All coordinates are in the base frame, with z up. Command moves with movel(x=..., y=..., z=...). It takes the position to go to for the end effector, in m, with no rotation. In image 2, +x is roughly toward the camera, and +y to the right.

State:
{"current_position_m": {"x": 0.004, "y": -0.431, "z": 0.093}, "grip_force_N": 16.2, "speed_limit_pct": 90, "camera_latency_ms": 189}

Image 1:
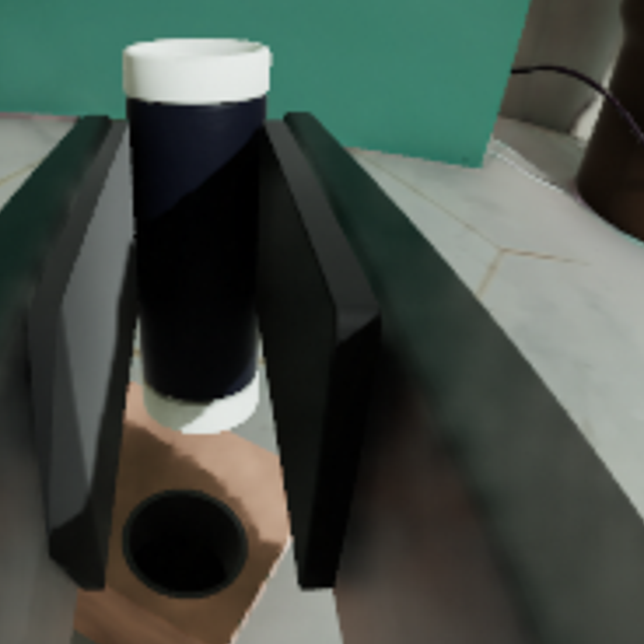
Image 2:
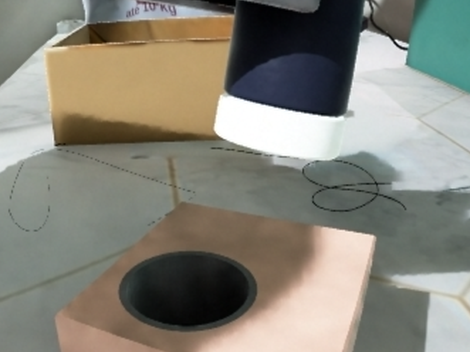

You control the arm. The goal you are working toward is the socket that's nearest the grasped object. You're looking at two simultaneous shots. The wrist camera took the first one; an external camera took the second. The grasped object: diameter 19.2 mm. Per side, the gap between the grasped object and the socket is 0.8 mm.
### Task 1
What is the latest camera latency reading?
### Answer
189 ms
